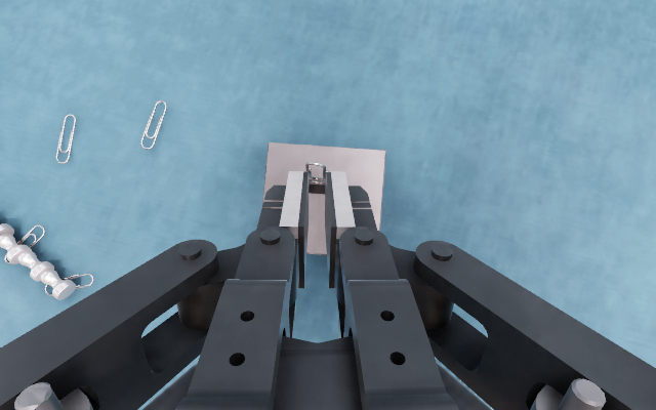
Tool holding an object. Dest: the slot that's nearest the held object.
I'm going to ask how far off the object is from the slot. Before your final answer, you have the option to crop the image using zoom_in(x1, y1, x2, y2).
zoom_in(270, 120, 380, 230)
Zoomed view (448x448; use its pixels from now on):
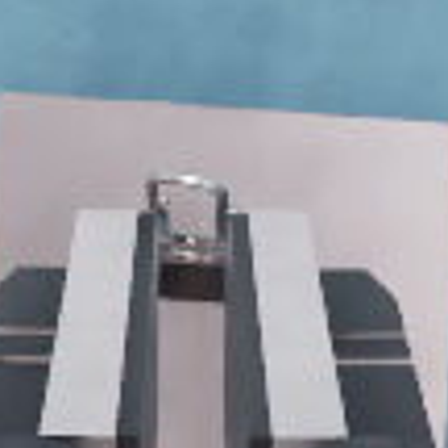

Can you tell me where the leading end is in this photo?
(191, 256)

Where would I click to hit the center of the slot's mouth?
(198, 273)

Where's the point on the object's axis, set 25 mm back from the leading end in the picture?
(190, 189)

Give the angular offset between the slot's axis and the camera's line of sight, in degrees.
8°

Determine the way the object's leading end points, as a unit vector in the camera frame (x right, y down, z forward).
[-0.03, 0.16, 0.99]

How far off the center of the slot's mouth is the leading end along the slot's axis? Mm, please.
Can't tell exactly when looking along the axis: about 10 to 28 mm. A look from the side would settle it.

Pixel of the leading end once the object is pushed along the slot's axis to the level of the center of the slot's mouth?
(202, 271)

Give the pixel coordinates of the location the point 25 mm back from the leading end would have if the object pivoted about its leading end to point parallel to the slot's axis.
(162, 218)

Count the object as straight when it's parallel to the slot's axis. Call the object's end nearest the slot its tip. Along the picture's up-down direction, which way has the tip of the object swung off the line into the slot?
Downward

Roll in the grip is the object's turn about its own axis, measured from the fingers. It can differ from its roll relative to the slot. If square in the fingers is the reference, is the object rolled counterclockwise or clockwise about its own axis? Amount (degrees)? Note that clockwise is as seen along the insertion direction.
Clockwise, 10°

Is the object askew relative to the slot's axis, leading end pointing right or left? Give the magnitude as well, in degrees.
Left, 5°
